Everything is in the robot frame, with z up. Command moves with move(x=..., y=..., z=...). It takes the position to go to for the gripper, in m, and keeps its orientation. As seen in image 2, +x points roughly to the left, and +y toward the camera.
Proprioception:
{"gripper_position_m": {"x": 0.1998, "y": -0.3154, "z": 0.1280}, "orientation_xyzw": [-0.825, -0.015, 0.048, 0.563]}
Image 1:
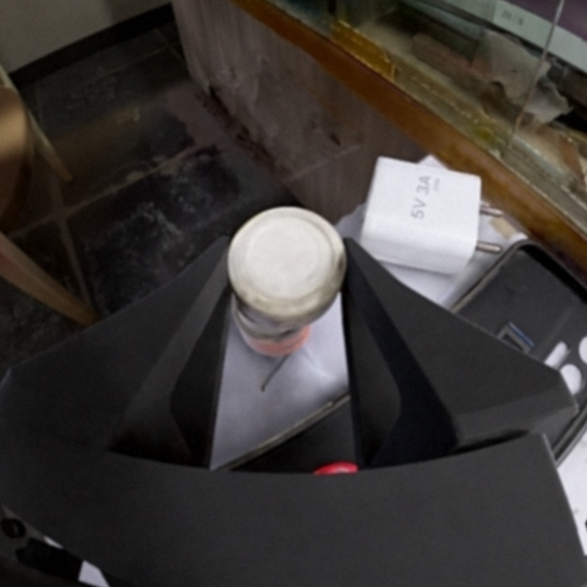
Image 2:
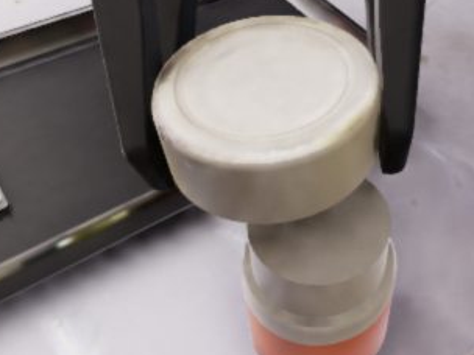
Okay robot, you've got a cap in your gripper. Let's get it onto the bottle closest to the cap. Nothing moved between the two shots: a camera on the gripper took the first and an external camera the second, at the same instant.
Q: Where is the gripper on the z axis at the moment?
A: 0.1280 m
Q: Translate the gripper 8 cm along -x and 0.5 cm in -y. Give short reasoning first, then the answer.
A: Now at {"x": 0.1998, "y": -0.3154, "z": 0.1280}
Move by {"x": -0.0800, "y": -0.0050, "z": 0.0000}
x: 0.1998 - 0.0800 = 0.1198
y: -0.3154 - 0.0050 = -0.3204
z: 0.1280 + 0.0000 = 0.1280
Answer: move(x=0.1198, y=-0.3204, z=0.1280)
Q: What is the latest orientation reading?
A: [-0.825, -0.015, 0.048, 0.563]
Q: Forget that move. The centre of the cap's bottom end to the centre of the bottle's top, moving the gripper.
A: move(x=0.1930, y=-0.3133, z=0.1115)
